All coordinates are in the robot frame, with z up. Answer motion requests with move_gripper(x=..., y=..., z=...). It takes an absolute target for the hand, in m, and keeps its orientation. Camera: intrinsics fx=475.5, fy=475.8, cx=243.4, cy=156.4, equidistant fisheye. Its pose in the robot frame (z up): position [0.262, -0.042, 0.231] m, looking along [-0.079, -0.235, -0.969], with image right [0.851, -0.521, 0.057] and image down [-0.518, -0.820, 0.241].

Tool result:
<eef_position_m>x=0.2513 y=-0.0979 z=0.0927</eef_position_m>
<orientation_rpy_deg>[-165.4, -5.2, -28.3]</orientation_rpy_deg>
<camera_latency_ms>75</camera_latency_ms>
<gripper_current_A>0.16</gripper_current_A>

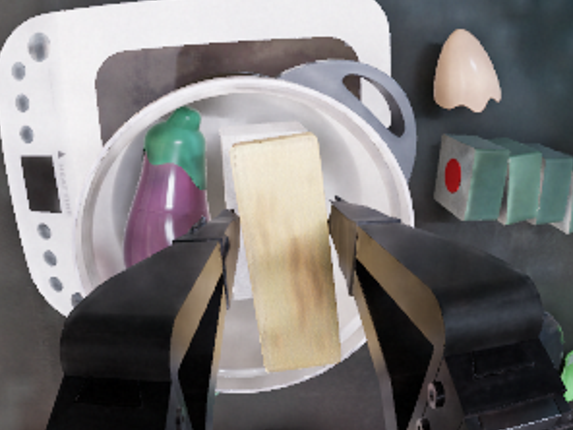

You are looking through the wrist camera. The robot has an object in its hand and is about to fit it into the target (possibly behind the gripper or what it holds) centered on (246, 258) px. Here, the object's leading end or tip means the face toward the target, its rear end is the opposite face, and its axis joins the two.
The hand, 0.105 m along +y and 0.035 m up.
move_gripper(x=0.2513, y=0.0071, z=0.1277)
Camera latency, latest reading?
75 ms
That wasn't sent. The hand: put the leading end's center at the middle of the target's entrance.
move_gripper(x=0.2385, y=-0.0941, z=0.0876)
